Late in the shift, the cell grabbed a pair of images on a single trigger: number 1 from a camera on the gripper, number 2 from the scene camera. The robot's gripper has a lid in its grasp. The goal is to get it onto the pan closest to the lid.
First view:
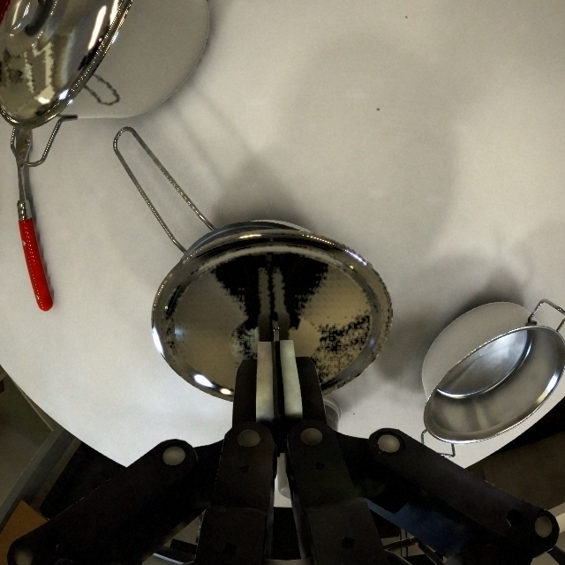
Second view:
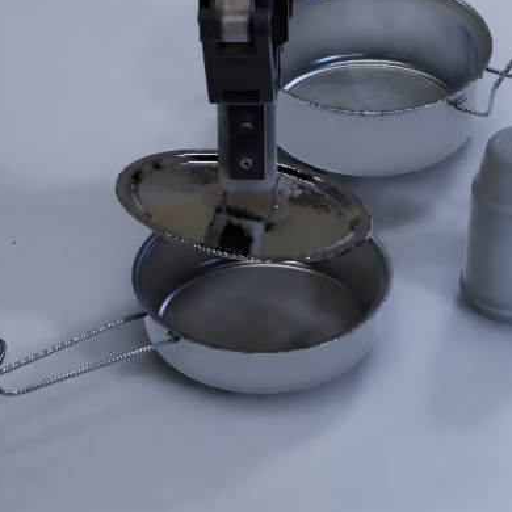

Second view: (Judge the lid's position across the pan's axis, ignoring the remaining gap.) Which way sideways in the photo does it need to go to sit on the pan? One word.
right

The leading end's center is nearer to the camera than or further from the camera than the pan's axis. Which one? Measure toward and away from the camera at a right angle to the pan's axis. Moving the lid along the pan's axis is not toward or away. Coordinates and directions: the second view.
further

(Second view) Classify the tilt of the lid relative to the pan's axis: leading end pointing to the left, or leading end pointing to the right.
left

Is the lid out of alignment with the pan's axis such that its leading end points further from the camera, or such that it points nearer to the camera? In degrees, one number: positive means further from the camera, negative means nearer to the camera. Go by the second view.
-12.2

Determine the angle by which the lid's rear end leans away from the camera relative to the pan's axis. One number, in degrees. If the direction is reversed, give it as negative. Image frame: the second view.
12.2
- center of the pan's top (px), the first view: (262, 321)
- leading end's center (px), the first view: (281, 340)
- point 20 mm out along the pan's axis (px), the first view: (252, 346)
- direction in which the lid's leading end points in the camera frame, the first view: [-0.07, -0.58, 0.81]
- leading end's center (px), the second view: (246, 206)
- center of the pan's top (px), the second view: (262, 273)
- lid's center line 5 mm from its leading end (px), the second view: (248, 194)
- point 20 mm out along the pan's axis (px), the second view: (262, 231)
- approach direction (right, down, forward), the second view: [-0.05, 0.80, 0.59]
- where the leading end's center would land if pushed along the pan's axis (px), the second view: (246, 252)
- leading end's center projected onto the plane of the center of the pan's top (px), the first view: (288, 311)

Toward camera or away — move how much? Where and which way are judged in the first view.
10.0 mm away from the camera.

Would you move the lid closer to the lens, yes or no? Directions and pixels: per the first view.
No

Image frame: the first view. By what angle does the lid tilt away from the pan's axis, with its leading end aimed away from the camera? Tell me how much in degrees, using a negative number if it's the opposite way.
-5.1

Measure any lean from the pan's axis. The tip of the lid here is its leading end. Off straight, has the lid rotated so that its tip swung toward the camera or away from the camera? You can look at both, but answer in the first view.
Toward the camera
